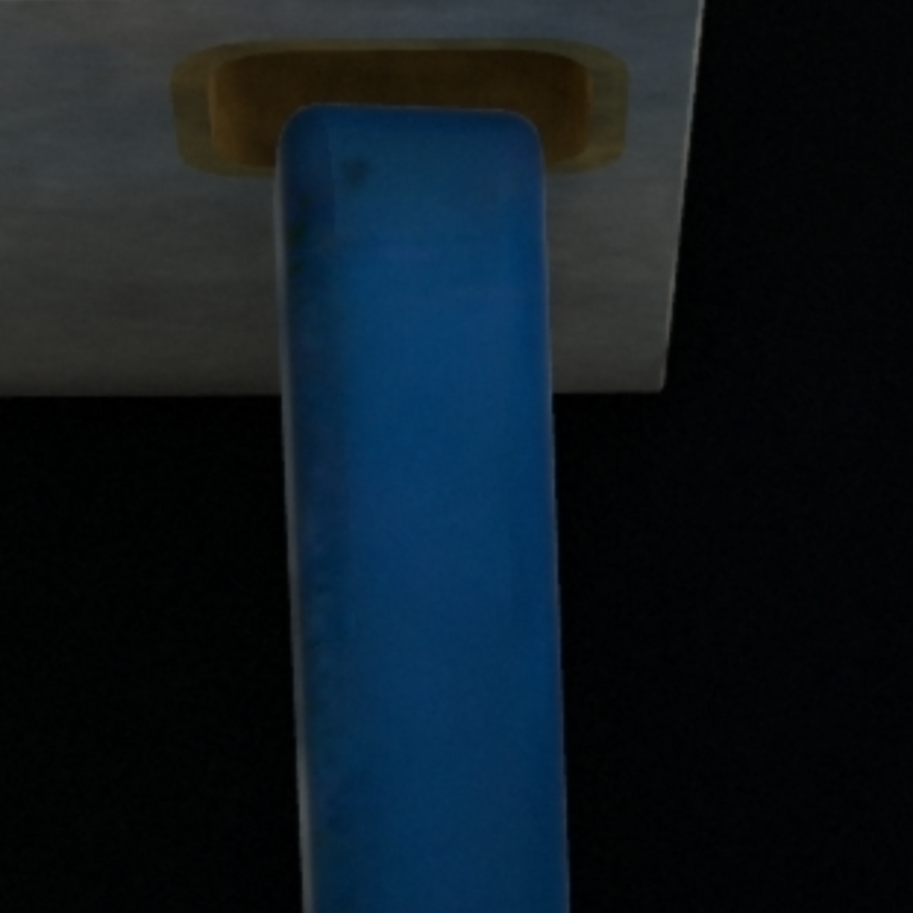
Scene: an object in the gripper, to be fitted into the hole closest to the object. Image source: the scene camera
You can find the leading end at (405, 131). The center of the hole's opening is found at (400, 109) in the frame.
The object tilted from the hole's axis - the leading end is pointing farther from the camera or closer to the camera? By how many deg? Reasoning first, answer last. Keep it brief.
Leading end at (405, 131)
30 mm back along its center line: (425, 697)
If it were straight, that would be at (410, 716)
The difference has a component of 15.3 px closer to the camera
At about 5.19 px/mm, that's 15.3 / 5.19 = 2.9 mm
Its back end leans asin(2.9 / 30) = 6° that way, so its leading end points farther from the camera
Answer: 6 deg farther

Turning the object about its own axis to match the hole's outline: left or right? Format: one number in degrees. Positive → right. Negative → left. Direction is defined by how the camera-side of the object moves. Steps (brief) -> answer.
Across its leading end, its midline runs from (277, 132) to (532, 130)
Matched to the hole, that would run from (277, 135) to (533, 127)
So it's rolled about 4° right
Answer: -4

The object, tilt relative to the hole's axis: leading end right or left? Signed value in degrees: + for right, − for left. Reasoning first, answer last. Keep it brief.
Leading end at (405, 131)
30 mm back along its center line: (425, 697)
If it were straight, that would be at (410, 716)
The difference has a component of 15.4 px right
At about 20.8 px/mm, that's 15.4 / 20.8 = 0.7 mm
Its back end leans asin(0.7 / 30) = 1° that way, so its leading end points left
Answer: -1
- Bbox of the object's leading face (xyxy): [275, 86, 536, 176]
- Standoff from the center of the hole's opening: 1.1 mm
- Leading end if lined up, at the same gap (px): (400, 130)
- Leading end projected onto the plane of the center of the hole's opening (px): (404, 109)
